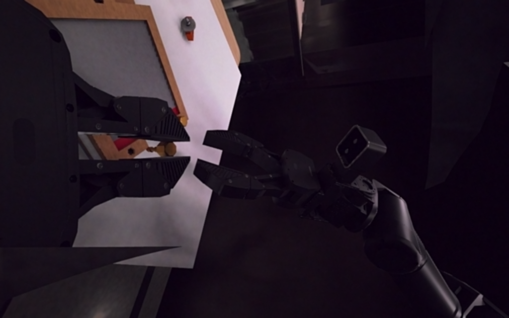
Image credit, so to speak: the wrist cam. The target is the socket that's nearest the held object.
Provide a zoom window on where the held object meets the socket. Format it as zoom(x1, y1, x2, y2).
zoom(90, 100, 190, 200)
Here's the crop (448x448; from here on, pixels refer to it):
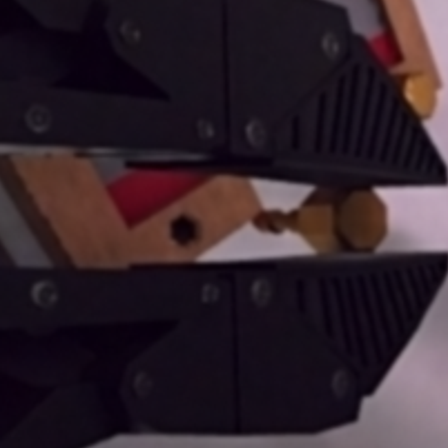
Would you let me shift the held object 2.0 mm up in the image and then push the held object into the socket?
Not yet. That move goes the wrong way. Swing the held object's back end 8° farther from the camera, pivoting on its leading end. Shift the held object 2.0 mm down in the image. Then guide it straight in.
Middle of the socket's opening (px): [186, 231]
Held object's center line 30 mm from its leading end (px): [344, 220]
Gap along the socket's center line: 22.3 mm
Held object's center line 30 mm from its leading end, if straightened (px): [358, 220]
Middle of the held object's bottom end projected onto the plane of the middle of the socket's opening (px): [184, 223]
